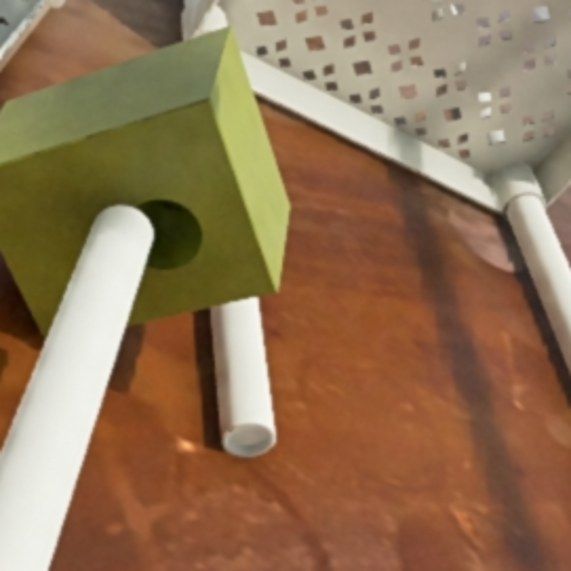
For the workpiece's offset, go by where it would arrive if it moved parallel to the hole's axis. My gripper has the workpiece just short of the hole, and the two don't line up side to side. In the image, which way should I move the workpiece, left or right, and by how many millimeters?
Right, 10 mm

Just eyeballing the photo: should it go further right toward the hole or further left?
It should go further right.

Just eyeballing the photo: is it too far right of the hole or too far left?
It's too far left.

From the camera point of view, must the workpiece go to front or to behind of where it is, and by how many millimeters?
To behind, 2 mm

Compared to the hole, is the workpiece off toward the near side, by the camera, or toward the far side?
Toward the near side, 2 mm.

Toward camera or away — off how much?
2 mm toward the camera.
